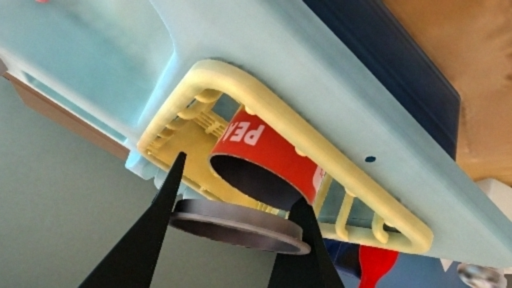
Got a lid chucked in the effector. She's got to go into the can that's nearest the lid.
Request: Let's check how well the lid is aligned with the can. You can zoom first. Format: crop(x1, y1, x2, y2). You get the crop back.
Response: crop(110, 18, 380, 288)
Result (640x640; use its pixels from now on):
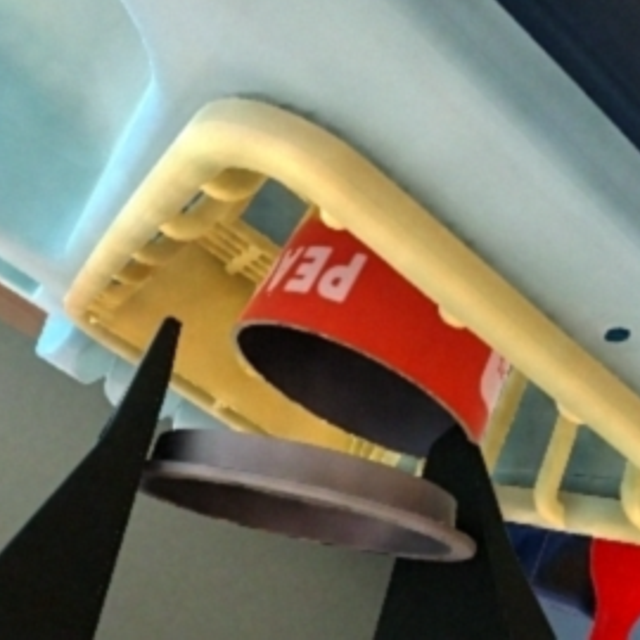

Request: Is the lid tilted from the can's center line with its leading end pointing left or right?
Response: Left

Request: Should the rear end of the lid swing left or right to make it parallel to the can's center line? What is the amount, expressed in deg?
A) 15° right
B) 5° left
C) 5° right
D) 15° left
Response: D

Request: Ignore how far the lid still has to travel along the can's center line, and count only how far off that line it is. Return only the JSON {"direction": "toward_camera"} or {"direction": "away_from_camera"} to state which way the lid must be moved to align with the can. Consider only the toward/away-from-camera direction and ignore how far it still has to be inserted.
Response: {"direction": "away_from_camera"}

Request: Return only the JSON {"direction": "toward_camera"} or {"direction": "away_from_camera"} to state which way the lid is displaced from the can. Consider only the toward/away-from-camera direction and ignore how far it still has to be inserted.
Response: {"direction": "toward_camera"}
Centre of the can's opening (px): (349, 395)
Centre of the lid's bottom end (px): (306, 476)
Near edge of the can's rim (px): (370, 356)
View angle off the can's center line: 74°
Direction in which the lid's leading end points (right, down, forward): [0.20, -0.88, 0.42]
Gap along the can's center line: 23.6 mm
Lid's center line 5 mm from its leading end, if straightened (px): (293, 500)
